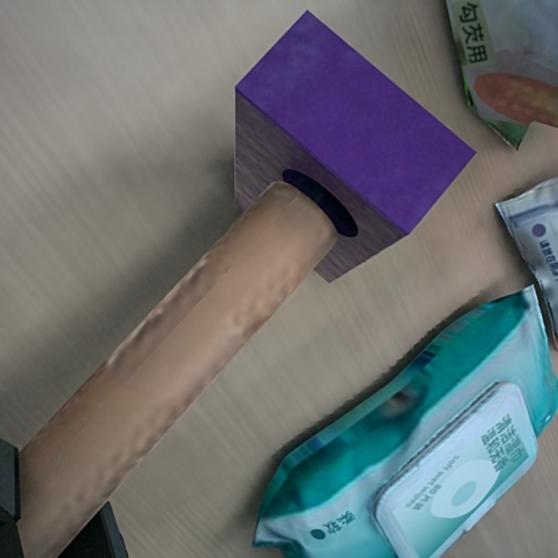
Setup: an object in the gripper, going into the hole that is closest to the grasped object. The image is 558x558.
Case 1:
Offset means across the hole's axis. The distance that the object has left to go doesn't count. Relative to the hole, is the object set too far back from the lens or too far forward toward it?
Too far back from the lens, 8.5 mm.
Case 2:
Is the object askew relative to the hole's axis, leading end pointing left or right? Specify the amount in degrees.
1° right
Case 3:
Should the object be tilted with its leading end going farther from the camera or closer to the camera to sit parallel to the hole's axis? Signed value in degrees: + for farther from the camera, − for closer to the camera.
0
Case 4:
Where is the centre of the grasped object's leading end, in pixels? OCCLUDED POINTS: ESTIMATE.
[306, 211]
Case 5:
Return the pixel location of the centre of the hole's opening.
[319, 204]
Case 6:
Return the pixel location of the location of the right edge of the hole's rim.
[356, 236]
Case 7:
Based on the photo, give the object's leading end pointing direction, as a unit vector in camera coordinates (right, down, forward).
[0.66, -0.73, 0.15]
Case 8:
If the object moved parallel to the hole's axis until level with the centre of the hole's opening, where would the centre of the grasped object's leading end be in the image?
[310, 206]
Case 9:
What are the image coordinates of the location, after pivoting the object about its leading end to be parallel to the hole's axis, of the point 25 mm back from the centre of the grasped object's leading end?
[255, 269]
